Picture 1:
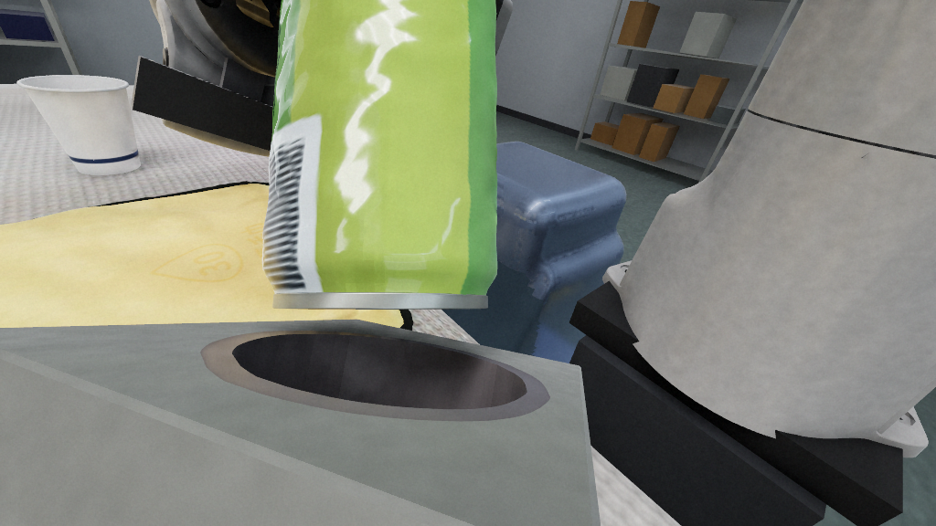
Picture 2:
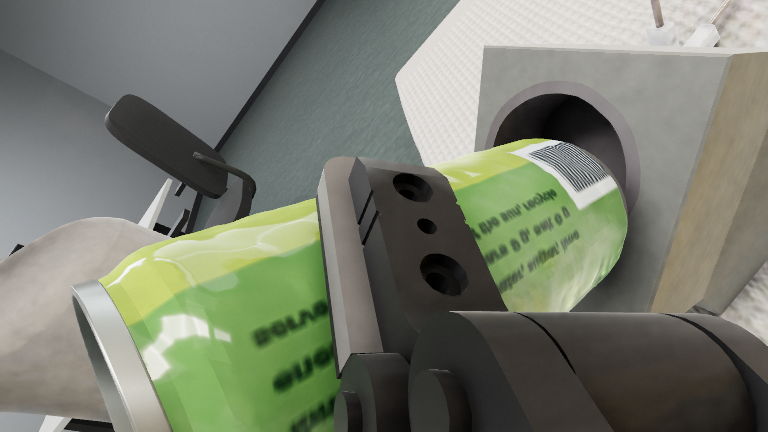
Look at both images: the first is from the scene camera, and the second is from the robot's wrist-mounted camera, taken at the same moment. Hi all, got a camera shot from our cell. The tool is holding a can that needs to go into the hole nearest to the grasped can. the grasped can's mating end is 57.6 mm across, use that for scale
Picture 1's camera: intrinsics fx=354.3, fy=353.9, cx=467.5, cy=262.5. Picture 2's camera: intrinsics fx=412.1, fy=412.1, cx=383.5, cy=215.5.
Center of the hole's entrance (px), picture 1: (392, 360)
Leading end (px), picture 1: (387, 308)
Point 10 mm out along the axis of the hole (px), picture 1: (400, 314)
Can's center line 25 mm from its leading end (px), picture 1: (389, 213)
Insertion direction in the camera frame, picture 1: [-0.16, 0.98, -0.09]
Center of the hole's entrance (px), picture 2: (548, 170)
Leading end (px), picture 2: (550, 211)
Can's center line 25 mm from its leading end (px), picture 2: (515, 230)
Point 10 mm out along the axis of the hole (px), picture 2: (532, 175)
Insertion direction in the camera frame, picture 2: [0.82, -0.23, 0.52]
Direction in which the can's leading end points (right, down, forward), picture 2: [0.72, -0.26, 0.65]
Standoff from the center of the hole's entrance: 9.9 mm
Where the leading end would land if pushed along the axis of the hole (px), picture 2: (566, 205)
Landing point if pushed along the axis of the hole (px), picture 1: (379, 346)
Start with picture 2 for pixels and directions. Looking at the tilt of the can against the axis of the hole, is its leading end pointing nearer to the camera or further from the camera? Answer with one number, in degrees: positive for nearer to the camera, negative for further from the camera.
-9
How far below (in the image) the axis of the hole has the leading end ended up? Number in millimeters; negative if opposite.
15.0
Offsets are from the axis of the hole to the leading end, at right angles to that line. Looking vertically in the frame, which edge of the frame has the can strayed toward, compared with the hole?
The bottom edge
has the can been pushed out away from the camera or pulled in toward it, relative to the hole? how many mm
pulled in toward the camera, 2.0 mm
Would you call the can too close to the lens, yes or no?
Yes
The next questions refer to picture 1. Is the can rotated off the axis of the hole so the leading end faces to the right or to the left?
Right
